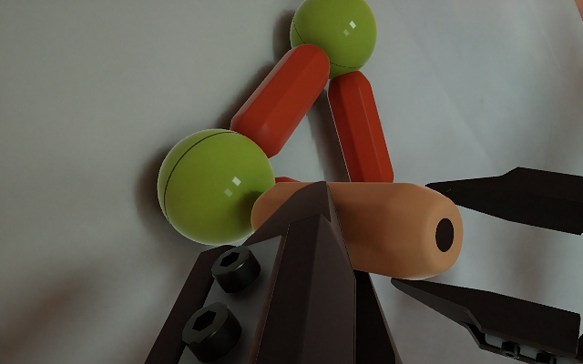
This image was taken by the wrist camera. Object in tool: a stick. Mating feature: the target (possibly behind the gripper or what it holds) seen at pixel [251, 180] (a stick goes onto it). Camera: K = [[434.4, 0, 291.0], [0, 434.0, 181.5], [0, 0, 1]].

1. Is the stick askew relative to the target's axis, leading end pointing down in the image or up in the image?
Up
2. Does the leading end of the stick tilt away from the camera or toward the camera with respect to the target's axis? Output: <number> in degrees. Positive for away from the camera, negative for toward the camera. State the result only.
2
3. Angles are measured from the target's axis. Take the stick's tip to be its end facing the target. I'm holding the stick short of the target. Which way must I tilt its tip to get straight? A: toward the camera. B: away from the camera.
A
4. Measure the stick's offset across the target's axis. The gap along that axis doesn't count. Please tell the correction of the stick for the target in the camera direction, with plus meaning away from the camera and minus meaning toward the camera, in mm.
-1 mm
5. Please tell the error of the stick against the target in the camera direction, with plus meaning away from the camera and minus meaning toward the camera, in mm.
+1 mm
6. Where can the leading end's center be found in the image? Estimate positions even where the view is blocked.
[269, 216]
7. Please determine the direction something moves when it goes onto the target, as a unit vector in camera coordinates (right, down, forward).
[-0.66, 0.11, 0.74]
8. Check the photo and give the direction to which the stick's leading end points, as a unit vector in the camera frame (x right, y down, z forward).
[-0.65, 0.00, 0.76]
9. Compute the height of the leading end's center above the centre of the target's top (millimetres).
4 mm
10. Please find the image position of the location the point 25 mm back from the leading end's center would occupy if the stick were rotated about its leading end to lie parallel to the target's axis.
[340, 211]
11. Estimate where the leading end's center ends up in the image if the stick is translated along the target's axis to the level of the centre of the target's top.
[260, 217]
